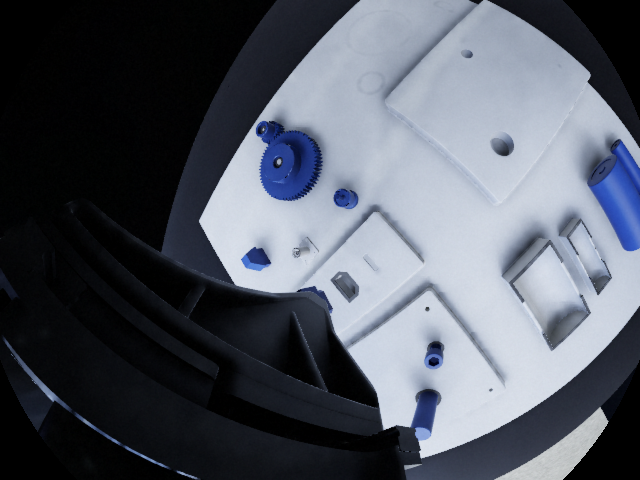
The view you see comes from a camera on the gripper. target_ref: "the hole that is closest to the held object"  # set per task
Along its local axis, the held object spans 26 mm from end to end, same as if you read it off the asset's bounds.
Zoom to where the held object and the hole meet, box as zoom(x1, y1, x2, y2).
zoom(280, 240, 380, 340)
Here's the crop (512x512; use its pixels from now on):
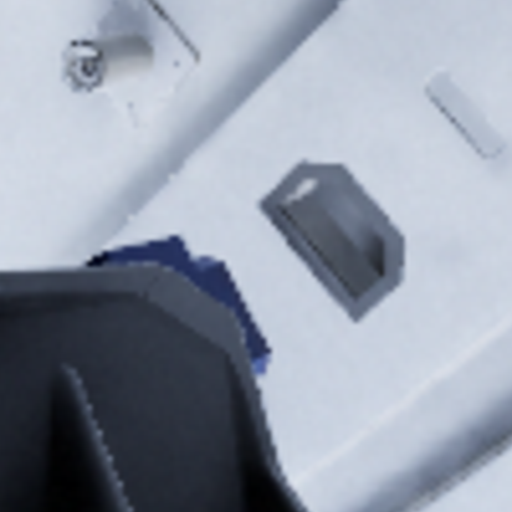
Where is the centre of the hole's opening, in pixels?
x=337, y=234
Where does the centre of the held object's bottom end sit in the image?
x=222, y=321
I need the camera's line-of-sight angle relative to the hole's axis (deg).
27.6°
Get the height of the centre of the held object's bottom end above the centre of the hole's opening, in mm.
35.6 mm
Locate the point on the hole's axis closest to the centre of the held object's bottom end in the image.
x=220, y=303
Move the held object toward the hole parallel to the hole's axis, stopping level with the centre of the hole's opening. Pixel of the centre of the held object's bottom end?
x=338, y=248
